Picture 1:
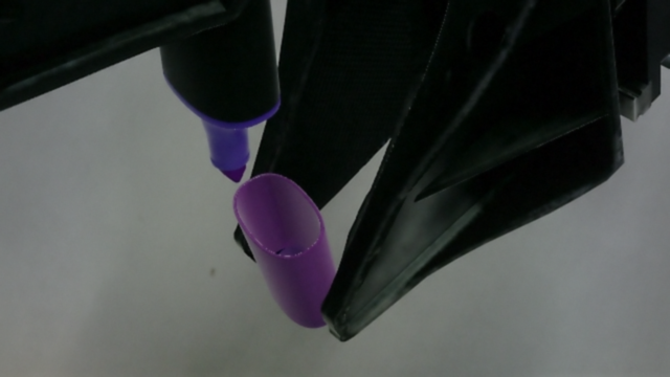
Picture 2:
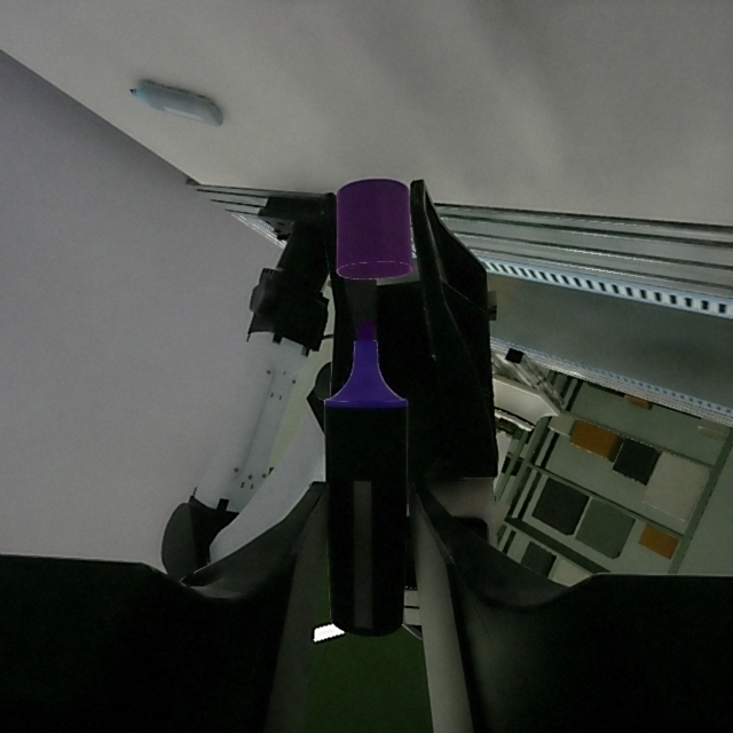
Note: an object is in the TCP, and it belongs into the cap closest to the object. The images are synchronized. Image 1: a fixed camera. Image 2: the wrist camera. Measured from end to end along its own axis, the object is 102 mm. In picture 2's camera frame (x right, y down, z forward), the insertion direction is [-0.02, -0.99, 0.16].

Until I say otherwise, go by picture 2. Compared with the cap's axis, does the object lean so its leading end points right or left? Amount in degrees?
right, 1°
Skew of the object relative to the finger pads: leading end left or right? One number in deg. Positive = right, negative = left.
-1
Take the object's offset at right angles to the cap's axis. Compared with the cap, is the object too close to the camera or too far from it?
Too close
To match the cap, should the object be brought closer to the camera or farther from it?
Farther
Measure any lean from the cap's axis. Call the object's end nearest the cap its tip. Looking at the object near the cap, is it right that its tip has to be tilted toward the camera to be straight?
No
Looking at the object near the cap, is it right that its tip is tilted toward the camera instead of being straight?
Yes
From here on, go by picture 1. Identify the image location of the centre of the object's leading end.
[233, 180]
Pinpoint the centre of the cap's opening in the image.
[277, 214]
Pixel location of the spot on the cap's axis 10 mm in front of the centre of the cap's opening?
[267, 185]
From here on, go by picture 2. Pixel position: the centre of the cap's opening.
[374, 270]
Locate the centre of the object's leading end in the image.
[366, 320]
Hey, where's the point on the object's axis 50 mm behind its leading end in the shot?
[366, 472]
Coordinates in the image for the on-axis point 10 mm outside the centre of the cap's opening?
[375, 298]
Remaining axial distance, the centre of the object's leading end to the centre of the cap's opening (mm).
20 mm
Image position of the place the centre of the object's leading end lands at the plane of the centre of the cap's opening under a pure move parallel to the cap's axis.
[365, 263]
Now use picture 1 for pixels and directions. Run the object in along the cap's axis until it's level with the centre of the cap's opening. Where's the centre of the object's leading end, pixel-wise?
[256, 238]
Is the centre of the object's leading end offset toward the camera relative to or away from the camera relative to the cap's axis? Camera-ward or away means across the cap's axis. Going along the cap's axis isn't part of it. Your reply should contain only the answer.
toward
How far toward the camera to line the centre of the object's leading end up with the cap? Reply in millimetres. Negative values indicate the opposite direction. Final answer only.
-4
